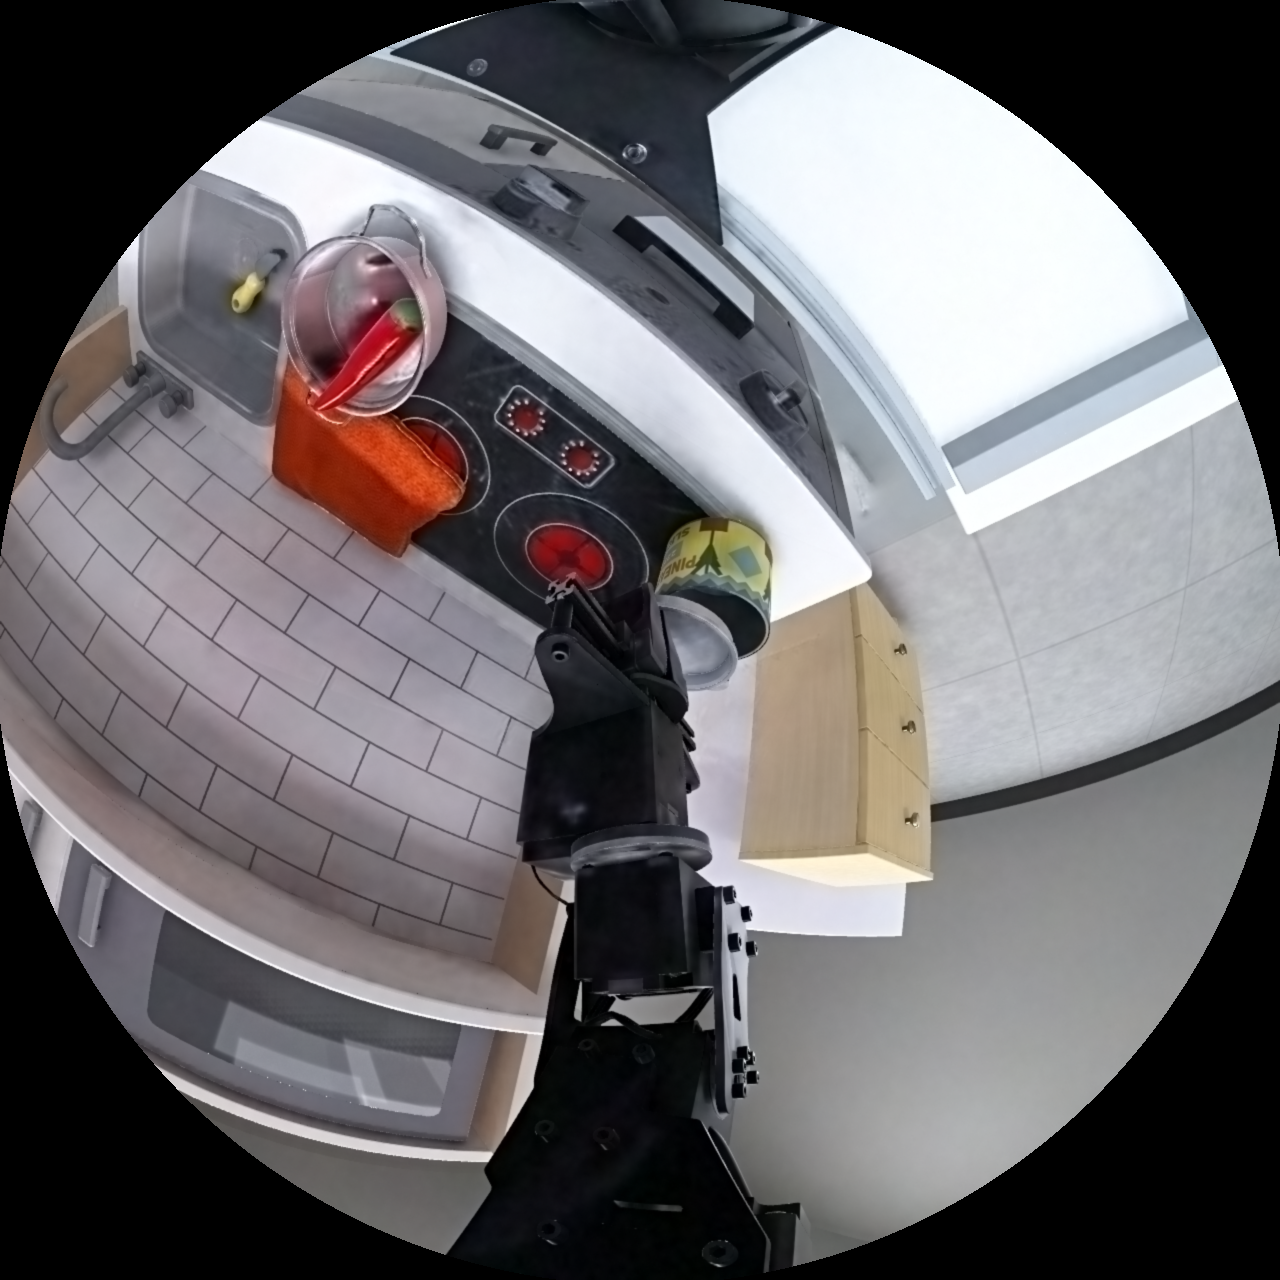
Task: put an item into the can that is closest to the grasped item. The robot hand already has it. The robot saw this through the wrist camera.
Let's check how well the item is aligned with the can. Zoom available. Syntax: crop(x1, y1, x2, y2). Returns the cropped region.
crop(500, 430, 810, 740)
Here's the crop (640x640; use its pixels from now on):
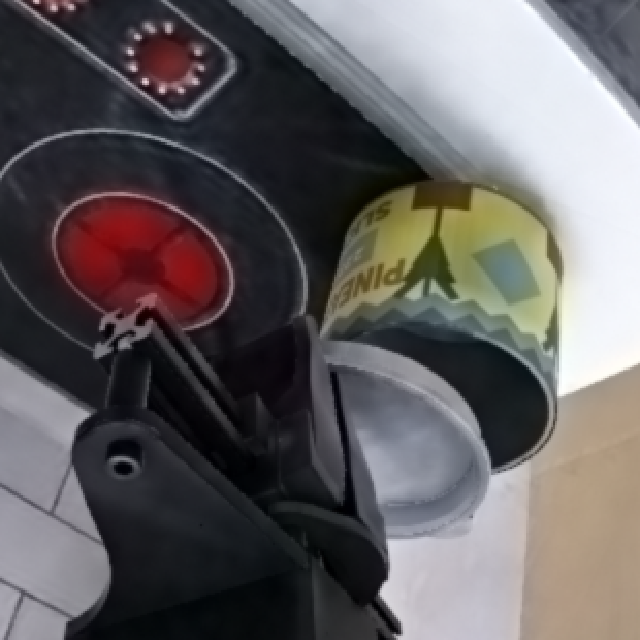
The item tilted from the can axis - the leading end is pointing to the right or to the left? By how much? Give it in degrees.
right, 3 deg
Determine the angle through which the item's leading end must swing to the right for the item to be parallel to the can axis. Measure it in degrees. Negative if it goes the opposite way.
-3
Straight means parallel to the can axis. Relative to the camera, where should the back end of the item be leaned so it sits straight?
Away from the camera
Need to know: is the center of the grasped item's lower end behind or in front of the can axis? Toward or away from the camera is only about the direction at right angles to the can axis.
in front
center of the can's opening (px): [431, 407]
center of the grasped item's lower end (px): [358, 428]
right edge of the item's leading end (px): [479, 457]
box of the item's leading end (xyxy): [239, 339, 481, 500]
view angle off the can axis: 53 deg
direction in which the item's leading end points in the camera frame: [0.27, -0.77, 0.58]
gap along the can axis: 16 mm
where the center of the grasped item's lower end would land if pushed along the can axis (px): [369, 374]
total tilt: 4 deg
